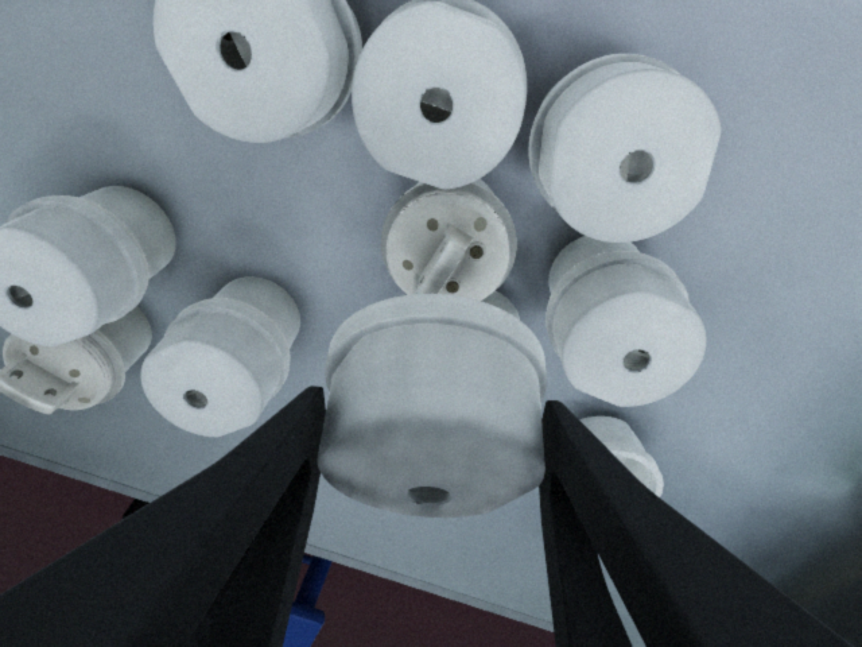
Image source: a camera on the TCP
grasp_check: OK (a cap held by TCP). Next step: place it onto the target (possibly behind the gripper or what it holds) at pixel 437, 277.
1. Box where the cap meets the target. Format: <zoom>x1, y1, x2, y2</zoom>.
<zoom>250, 190, 620, 560</zoom>
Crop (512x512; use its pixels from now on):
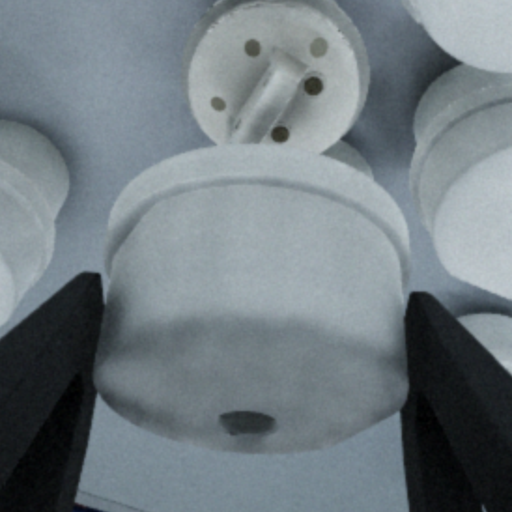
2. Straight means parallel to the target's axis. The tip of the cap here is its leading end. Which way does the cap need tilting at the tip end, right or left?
Right
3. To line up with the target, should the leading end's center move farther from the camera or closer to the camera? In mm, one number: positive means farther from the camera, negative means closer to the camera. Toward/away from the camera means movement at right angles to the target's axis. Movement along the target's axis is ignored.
-2
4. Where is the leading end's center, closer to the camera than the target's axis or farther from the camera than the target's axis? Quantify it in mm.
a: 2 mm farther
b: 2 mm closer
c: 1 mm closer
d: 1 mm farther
a
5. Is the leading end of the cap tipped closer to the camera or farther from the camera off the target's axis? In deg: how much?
18.1° closer
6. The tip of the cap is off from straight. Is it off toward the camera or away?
toward
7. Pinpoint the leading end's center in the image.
(257, 246)
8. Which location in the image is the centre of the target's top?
(259, 121)
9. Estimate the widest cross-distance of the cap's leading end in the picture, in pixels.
299
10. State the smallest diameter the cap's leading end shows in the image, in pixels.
179
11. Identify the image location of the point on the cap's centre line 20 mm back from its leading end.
(251, 352)
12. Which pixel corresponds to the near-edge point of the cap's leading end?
(274, 143)
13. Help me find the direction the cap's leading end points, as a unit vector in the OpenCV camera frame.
[0.05, -0.75, 0.66]
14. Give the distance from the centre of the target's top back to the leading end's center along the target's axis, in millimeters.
45
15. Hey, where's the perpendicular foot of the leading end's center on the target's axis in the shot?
(242, 235)
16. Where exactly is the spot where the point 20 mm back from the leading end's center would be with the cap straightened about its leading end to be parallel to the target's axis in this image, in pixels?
(248, 325)
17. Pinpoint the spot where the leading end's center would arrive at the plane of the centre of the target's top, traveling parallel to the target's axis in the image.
(270, 130)
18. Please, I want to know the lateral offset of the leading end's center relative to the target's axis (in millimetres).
3
